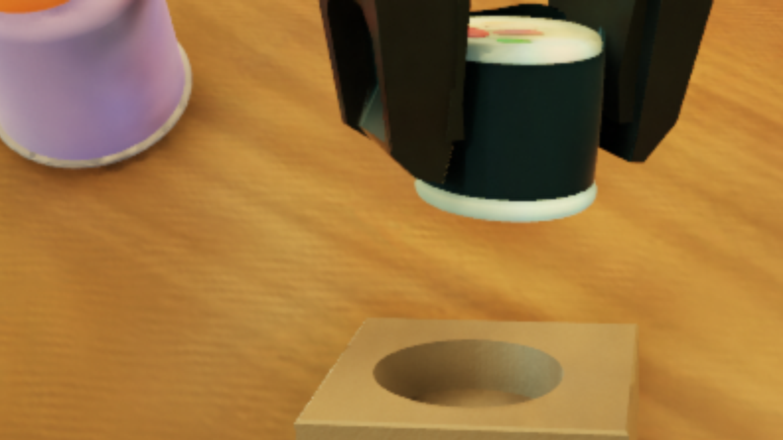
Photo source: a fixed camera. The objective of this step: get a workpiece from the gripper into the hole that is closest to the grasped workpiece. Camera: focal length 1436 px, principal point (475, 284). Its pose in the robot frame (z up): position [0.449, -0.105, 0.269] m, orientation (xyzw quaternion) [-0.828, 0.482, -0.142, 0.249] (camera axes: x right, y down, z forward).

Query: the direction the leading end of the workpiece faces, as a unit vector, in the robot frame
[-0.53, -0.28, -0.80]
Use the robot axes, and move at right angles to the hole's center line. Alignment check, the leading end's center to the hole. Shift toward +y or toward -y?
+y
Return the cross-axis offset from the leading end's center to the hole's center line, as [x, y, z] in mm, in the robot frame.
[-9.8, 2.8, 5.9]
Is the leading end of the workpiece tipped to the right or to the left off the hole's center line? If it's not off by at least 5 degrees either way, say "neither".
neither
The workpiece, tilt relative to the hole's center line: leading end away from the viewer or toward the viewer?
Away
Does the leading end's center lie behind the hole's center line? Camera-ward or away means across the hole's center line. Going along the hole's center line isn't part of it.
Yes
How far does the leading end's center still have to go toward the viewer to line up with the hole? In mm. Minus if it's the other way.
9.3
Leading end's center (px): (506, 196)
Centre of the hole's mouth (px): (468, 371)
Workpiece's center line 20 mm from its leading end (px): (508, 86)
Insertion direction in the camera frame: [0.02, 0.96, 0.28]
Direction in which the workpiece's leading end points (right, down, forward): [-0.01, 0.94, 0.34]
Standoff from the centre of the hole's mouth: 29.8 mm
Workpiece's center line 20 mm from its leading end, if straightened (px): (504, 85)
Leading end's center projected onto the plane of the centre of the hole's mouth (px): (508, 353)
